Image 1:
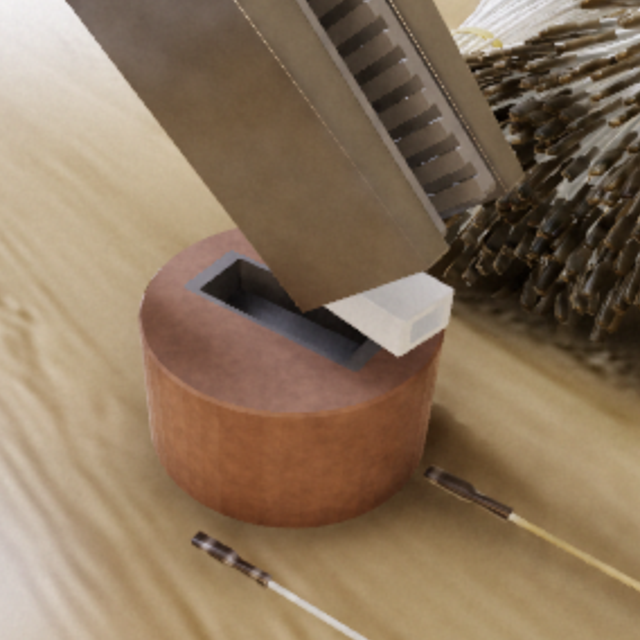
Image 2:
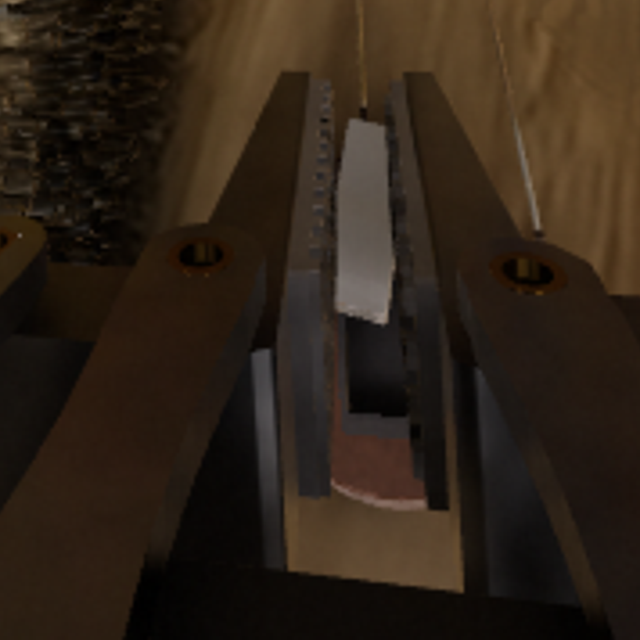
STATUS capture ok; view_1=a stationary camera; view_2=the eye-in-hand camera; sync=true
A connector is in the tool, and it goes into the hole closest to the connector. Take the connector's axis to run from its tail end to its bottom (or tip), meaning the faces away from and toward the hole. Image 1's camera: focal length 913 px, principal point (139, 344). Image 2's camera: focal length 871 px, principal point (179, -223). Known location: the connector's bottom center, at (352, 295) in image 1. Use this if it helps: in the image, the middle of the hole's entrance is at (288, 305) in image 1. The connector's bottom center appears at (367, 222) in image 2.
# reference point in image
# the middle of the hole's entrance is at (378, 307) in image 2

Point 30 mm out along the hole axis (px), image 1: (293, 130)
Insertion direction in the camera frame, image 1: [0.08, 0.75, 0.66]
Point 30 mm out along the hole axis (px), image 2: (369, 257)
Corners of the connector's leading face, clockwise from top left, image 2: (350, 131), (410, 145), (386, 326), (320, 306)
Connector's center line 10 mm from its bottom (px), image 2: (365, 202)
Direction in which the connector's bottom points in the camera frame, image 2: [0.18, 0.66, 0.73]
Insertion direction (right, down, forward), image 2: [0.20, 0.66, 0.72]
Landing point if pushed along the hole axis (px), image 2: (369, 233)
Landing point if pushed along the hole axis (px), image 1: (349, 330)
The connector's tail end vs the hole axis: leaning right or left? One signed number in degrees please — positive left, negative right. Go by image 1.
0.7
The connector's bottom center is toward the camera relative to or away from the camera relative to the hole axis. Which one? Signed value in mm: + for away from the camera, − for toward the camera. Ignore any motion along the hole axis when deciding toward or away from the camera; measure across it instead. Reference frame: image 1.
-5.0
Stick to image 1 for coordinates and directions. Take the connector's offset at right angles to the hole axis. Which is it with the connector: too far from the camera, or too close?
Too close to the camera, 5.0 mm.
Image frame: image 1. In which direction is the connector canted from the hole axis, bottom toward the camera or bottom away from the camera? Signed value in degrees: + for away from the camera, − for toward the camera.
1.3
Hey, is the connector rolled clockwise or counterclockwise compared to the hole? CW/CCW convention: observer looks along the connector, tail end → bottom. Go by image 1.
Clockwise
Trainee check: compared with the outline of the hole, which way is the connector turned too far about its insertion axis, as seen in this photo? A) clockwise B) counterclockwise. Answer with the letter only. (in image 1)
A
